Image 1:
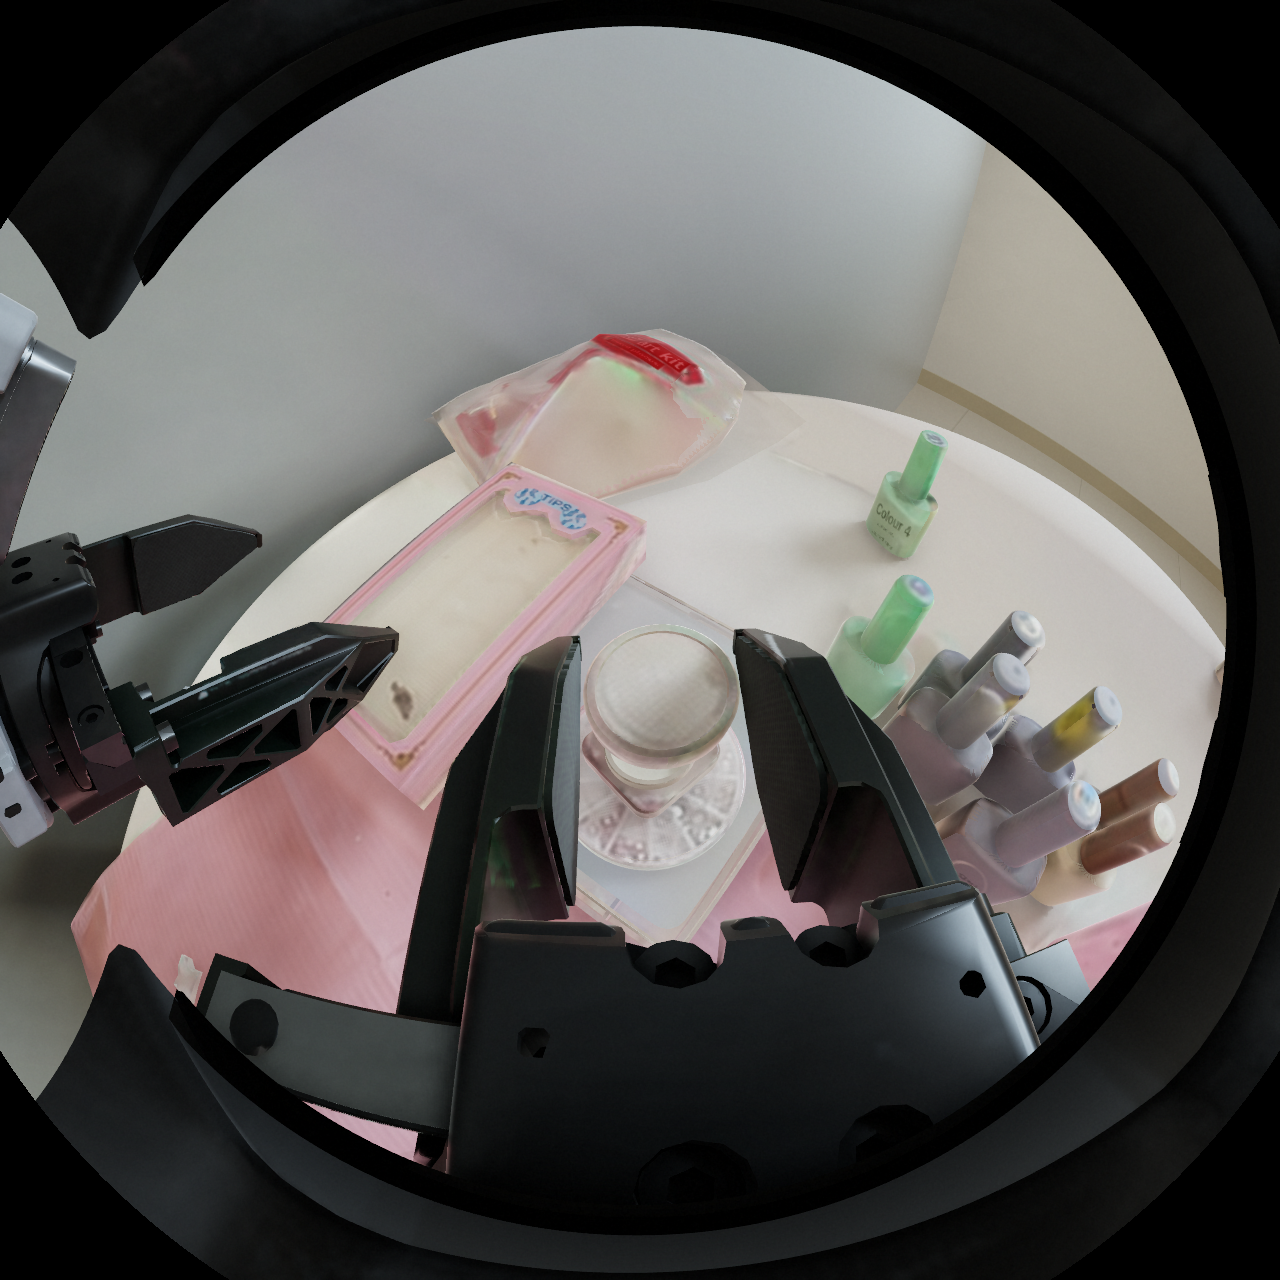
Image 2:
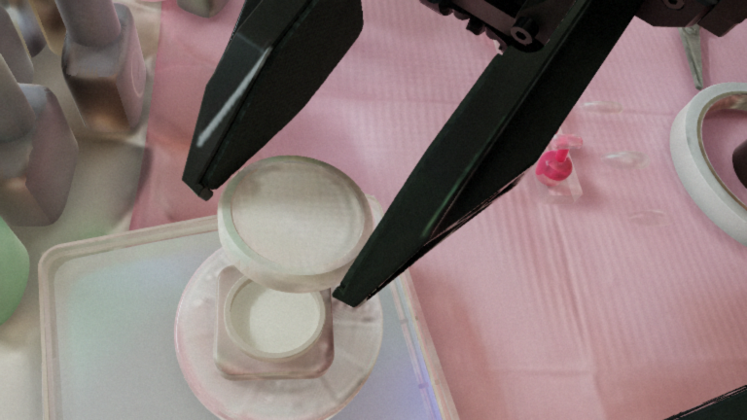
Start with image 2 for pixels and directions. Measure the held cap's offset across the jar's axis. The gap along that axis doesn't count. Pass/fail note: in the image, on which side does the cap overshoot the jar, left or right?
Right

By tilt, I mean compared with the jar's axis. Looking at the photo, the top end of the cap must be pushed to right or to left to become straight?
left

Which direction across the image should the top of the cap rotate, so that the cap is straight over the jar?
Left

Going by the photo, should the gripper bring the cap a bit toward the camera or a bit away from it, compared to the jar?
A bit toward the camera, 5 mm.

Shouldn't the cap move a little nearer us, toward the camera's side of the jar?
Yes

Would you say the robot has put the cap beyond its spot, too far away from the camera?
Yes

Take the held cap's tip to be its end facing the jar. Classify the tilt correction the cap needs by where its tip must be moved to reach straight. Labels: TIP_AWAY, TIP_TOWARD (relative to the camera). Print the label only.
TIP_AWAY
